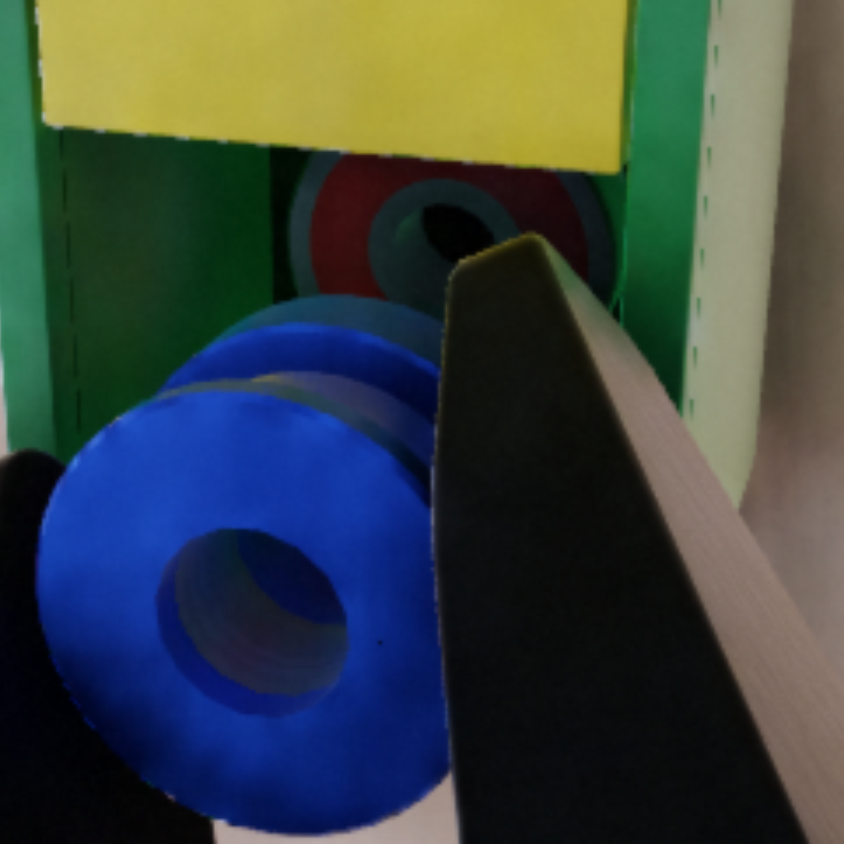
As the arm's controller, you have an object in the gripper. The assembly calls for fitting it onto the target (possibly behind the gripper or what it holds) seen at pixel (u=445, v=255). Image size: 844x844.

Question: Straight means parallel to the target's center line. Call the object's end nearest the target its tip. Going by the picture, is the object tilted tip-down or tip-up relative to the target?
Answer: tip-down
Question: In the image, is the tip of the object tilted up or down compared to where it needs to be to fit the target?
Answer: down
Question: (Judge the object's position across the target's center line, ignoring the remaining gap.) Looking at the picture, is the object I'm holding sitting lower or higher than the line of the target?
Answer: lower
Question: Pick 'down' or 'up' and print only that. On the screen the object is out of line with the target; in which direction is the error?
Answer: down
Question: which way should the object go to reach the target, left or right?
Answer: left
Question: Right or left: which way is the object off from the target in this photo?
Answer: It's off to the right.
